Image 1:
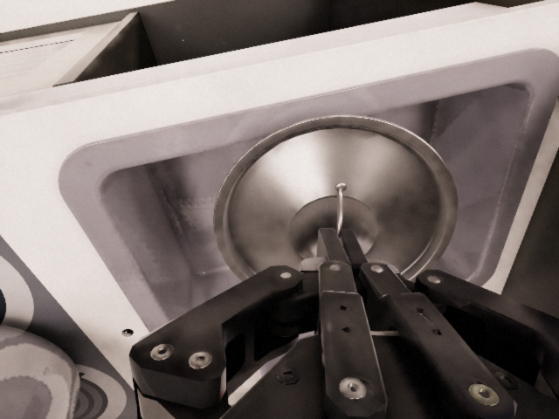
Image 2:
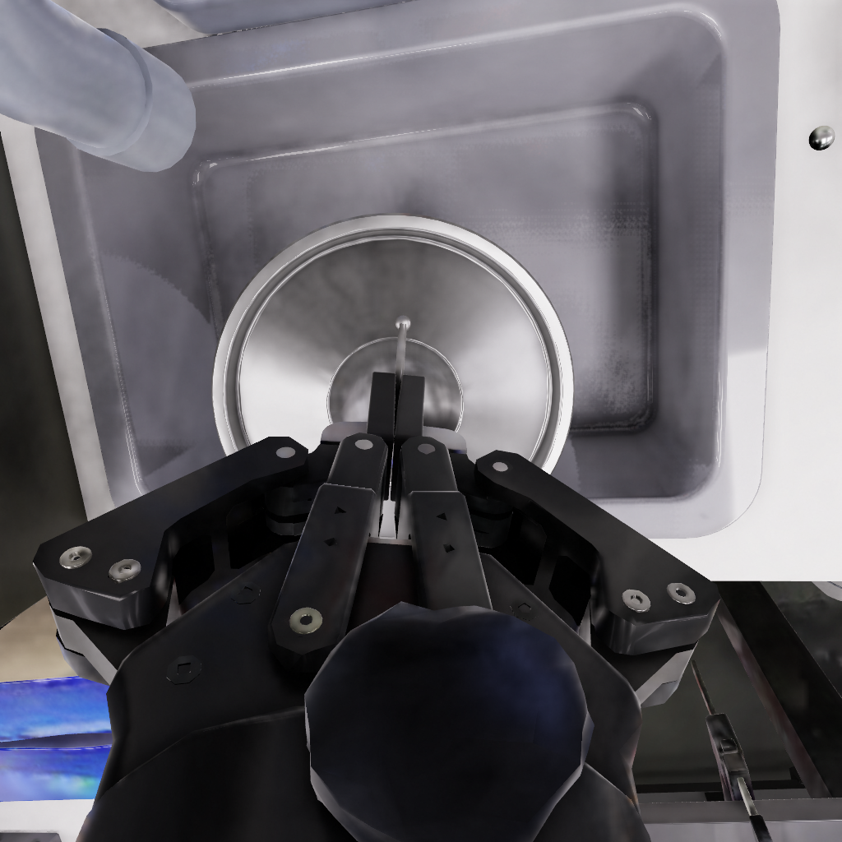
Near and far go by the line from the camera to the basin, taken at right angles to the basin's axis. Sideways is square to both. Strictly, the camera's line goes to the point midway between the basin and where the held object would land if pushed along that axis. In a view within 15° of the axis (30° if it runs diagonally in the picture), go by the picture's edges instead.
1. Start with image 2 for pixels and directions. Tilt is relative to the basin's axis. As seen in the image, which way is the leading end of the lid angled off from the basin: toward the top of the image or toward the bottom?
top

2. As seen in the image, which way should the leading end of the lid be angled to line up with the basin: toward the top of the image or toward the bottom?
bottom

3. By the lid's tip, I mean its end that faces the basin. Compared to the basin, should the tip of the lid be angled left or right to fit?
Right.

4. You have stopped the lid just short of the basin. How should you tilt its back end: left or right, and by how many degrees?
Left, 12°

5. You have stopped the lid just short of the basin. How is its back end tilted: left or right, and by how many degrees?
Right, 12°

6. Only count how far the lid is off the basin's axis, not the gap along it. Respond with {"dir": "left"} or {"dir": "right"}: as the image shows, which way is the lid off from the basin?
{"dir": "right"}

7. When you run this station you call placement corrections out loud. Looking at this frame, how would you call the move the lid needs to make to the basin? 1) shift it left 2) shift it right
1

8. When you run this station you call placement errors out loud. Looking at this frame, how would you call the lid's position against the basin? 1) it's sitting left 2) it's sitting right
2

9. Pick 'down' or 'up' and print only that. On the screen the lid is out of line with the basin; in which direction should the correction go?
up

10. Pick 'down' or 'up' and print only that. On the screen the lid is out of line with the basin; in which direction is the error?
down
